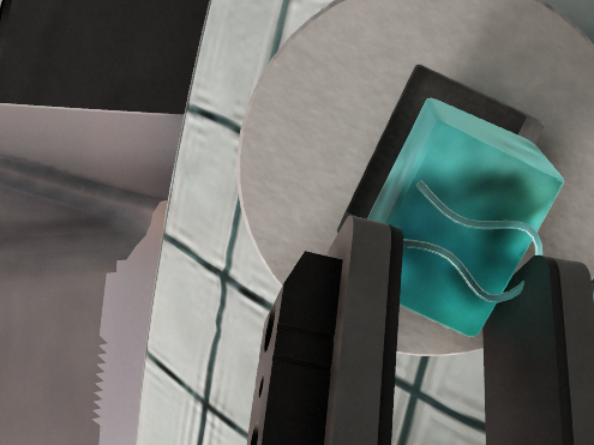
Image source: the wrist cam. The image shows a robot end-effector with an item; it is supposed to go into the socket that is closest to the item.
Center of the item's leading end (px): [442, 192]
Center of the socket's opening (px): [440, 179]
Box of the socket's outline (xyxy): [335, 62, 546, 285]
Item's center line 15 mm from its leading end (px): [458, 232]
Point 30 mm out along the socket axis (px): [459, 245]
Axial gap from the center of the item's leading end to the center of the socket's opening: 2 mm
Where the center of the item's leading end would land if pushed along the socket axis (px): [441, 189]
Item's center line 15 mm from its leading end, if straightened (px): [451, 223]
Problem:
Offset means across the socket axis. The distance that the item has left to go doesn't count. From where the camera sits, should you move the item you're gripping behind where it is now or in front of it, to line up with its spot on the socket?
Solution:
In front
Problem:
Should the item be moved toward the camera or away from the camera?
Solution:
toward the camera
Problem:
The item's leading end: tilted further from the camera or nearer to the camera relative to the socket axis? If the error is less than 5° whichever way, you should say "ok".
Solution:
Nearer
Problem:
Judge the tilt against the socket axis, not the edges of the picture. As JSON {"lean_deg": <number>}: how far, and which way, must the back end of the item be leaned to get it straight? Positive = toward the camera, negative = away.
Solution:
{"lean_deg": 6.2}
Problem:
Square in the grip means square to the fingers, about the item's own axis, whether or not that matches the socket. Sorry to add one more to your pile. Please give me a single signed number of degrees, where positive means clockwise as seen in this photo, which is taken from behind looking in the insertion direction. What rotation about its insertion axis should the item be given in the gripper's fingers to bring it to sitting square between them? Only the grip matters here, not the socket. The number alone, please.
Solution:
-8.1
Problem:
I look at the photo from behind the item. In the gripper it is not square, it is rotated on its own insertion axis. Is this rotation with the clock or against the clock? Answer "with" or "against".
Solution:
with
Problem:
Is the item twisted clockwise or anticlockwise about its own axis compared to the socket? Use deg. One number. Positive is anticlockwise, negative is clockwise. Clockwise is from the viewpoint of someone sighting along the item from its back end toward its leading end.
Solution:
0.1
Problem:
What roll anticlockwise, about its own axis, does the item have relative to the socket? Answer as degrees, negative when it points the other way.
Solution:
0.1
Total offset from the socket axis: 2 mm
